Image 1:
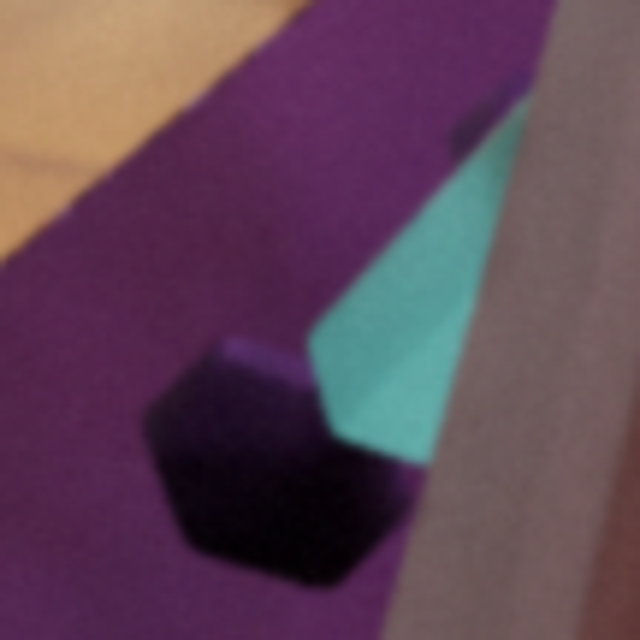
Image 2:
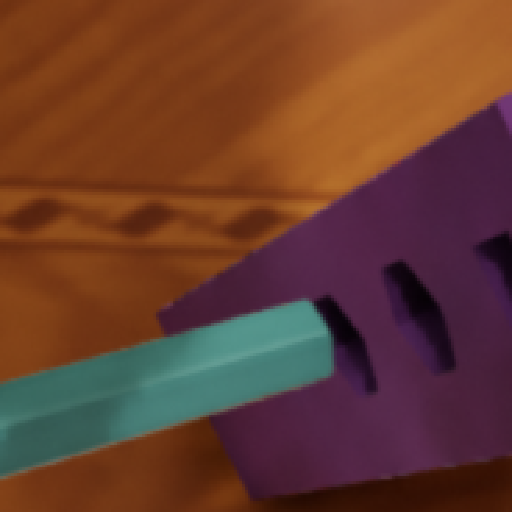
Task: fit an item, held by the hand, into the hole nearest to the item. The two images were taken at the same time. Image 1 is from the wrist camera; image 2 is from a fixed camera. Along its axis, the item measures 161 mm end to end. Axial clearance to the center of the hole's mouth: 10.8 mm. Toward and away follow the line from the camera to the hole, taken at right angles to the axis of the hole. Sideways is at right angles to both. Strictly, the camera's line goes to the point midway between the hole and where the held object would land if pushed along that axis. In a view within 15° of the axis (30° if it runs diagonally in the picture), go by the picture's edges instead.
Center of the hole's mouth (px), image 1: [277, 461]
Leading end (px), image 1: [396, 370]
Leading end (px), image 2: [313, 340]
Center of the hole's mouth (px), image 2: [418, 318]
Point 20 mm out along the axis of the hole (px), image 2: [245, 407]
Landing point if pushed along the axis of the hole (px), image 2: [405, 293]
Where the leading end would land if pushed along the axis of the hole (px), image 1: [324, 498]
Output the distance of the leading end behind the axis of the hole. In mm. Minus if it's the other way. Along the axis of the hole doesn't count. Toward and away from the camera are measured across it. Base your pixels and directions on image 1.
0
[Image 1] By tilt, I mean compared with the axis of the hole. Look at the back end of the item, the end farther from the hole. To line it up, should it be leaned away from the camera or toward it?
Away
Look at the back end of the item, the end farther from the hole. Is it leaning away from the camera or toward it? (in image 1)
Toward it
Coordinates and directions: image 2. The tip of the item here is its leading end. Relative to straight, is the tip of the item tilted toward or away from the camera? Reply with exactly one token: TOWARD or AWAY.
AWAY
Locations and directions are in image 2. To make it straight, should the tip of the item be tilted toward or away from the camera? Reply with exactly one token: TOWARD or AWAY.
TOWARD
